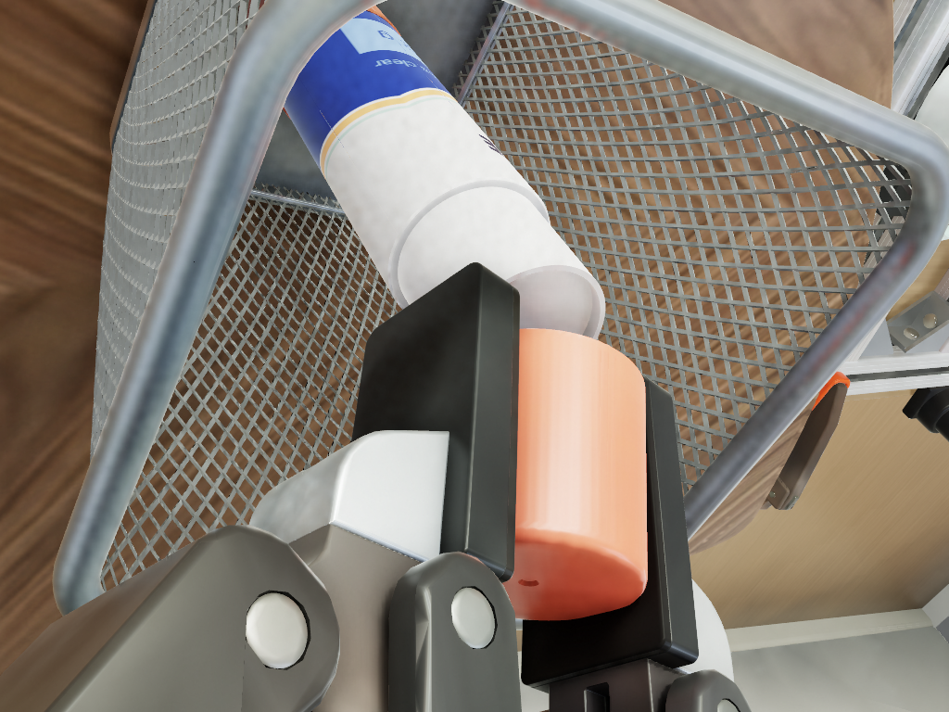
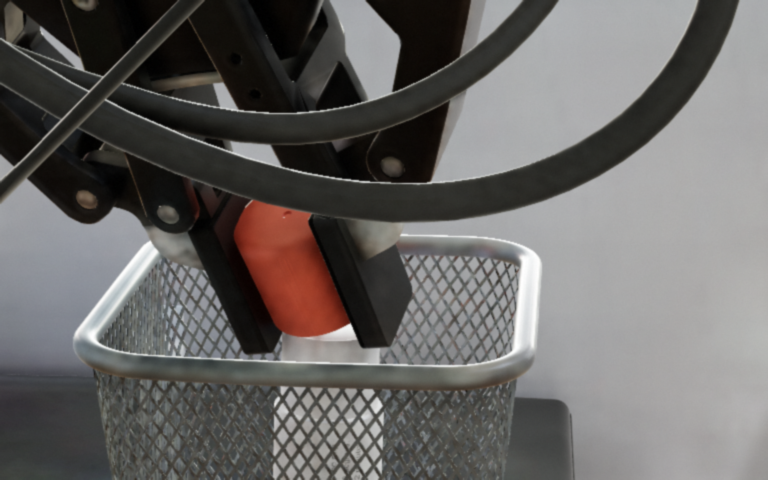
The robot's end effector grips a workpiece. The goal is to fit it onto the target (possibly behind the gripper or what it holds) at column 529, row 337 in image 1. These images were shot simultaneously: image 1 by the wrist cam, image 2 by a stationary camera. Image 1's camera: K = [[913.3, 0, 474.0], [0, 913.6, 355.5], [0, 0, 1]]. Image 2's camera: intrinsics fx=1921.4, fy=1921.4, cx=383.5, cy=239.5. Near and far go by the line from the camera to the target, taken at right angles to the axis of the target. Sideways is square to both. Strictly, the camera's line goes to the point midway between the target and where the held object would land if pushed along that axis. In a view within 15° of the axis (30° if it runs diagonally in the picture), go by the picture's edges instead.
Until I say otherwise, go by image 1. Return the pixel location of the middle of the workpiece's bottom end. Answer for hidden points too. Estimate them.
[539, 388]
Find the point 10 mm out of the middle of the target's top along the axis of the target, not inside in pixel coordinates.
[564, 386]
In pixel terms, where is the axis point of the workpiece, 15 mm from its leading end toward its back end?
[533, 495]
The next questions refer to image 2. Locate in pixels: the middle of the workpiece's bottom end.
[325, 297]
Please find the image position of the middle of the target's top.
[331, 326]
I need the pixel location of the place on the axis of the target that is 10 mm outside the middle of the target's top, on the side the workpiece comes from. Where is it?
[332, 285]
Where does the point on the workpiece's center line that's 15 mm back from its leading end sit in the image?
[303, 249]
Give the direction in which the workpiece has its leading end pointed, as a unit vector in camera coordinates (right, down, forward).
[0.32, 0.74, 0.58]
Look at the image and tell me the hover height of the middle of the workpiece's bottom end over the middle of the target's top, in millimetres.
7.6
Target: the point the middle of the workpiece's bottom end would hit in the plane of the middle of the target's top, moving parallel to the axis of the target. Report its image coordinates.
[325, 328]
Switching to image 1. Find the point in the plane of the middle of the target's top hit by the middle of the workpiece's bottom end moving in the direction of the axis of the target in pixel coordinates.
[513, 351]
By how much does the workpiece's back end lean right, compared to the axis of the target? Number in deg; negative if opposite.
-31
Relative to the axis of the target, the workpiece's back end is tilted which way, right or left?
left
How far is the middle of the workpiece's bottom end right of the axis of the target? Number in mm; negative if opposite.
-2.8
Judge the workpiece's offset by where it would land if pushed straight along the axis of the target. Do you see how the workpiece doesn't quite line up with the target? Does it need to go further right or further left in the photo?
It needs to go further right.
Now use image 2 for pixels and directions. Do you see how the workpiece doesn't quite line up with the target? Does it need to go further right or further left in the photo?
It needs to go further right.
